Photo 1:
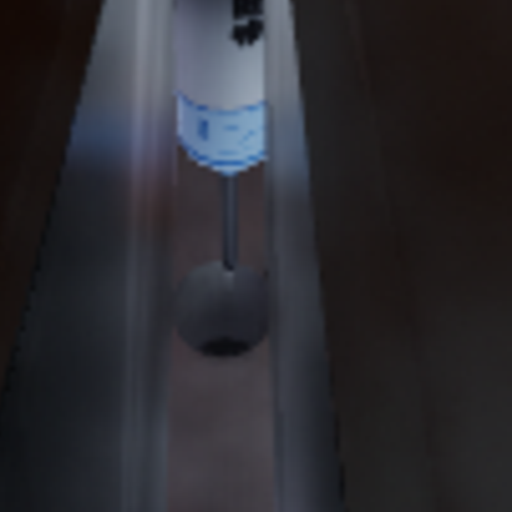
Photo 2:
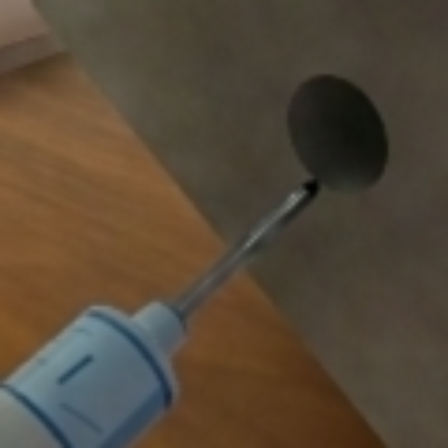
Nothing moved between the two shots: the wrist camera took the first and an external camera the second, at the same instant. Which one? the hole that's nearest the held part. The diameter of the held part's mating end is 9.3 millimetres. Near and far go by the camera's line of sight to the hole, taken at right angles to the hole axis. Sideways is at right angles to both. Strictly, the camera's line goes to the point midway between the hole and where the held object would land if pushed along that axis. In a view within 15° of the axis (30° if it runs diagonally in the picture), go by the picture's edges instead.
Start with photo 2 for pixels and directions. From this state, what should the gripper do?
Swing the held part's rear end 11° toward the top of the picture and 6° toward the viewer, pivoting on its leading end. Shift the held part 3 mm toward the top of the picture and 3 mm toward the viewer. Then push it straight in.
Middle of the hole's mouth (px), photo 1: [223, 308]
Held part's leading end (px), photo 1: [230, 267]
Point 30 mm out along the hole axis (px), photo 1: [220, 199]
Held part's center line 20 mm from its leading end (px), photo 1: [228, 155]
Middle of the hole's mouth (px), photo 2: [335, 135]
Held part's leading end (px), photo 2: [316, 183]
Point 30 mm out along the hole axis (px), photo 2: [64, 272]
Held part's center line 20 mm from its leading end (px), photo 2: [164, 325]
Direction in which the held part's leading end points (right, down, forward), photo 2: [0.64, -0.49, 0.60]
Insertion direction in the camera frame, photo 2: [0.69, -0.29, 0.66]
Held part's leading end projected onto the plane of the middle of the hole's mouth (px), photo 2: [333, 174]
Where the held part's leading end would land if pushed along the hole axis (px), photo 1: [230, 275]
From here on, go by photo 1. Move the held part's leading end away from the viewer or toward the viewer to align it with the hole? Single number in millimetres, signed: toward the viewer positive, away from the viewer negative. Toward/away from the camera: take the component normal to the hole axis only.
4
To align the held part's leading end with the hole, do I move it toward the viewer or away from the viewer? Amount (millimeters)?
4 mm toward
